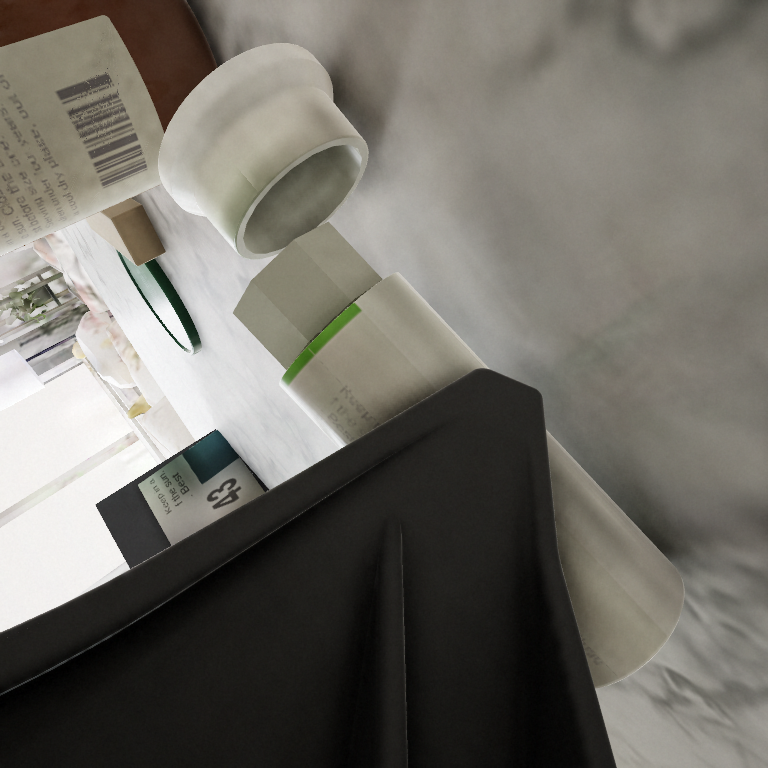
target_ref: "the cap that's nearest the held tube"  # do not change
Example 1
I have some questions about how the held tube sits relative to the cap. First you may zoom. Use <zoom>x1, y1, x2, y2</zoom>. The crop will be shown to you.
<zoom>90, 60, 540, 510</zoom>
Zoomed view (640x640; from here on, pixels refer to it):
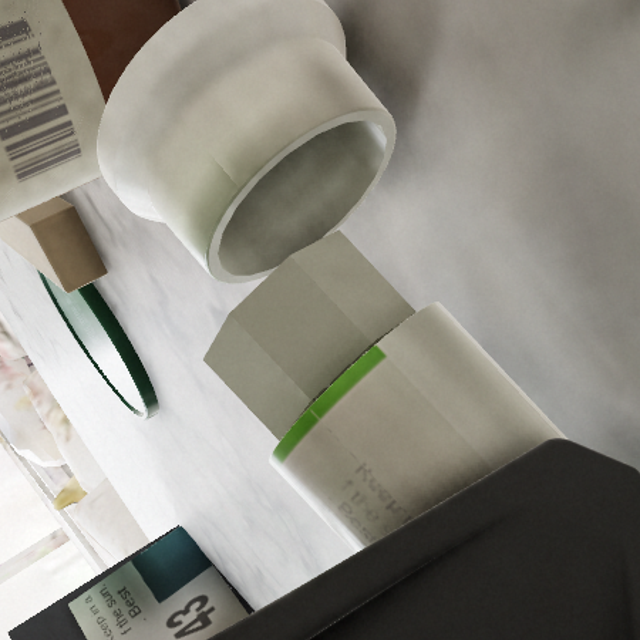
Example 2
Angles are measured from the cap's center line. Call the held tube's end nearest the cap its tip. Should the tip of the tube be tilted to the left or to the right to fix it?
The tip should be tilted to the right.
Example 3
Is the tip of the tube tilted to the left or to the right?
The tip is tilted to the left.
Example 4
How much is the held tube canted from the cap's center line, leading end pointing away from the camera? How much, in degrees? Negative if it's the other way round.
-5
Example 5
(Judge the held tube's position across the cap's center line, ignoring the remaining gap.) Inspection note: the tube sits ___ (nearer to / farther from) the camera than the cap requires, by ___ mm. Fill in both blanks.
Farther from, 2 mm
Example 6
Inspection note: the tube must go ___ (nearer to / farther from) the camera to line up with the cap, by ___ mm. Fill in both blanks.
Nearer to, 2 mm
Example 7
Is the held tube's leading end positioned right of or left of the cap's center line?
Left
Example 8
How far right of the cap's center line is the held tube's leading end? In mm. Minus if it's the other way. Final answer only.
-10
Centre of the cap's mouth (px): x=304, y=202
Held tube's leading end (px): x=277, y=301
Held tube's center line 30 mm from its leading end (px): x=443, y=478
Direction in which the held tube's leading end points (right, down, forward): [-0.68, -0.73, -0.01]
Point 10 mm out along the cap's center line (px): x=356, y=265
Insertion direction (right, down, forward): [-0.63, -0.77, 0.08]
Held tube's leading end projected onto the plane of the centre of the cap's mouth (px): x=245, y=262
